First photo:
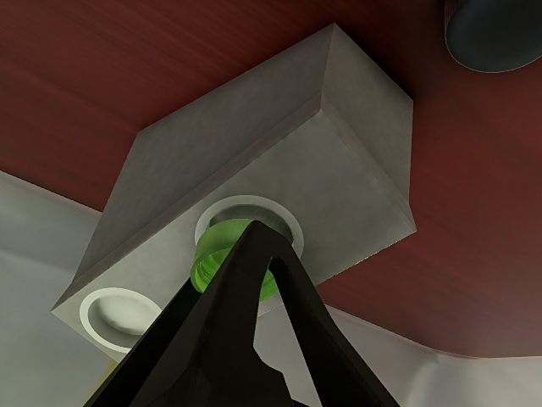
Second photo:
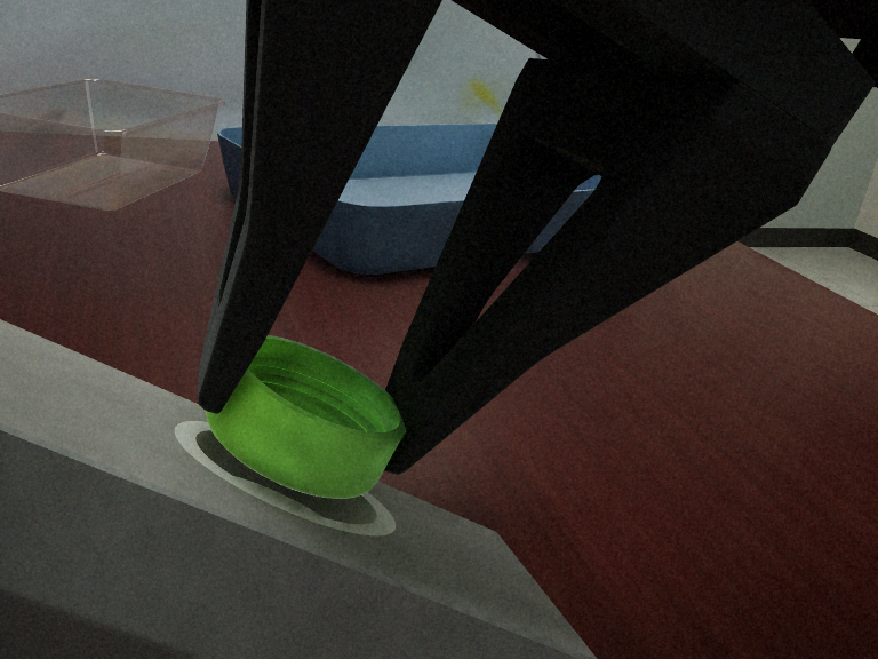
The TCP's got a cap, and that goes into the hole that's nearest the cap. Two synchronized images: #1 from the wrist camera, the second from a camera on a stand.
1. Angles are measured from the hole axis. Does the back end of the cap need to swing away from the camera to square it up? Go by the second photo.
Yes
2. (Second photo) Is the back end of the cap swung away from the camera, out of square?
No
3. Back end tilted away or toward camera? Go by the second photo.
toward
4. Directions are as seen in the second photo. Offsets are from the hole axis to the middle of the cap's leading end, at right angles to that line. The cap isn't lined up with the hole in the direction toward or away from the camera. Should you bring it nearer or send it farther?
Nearer
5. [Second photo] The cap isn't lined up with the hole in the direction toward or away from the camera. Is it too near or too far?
Too far
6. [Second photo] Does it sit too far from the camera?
Yes.
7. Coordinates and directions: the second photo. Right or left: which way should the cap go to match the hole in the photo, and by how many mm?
Right, 1.8 mm
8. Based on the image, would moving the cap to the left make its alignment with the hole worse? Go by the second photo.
Yes
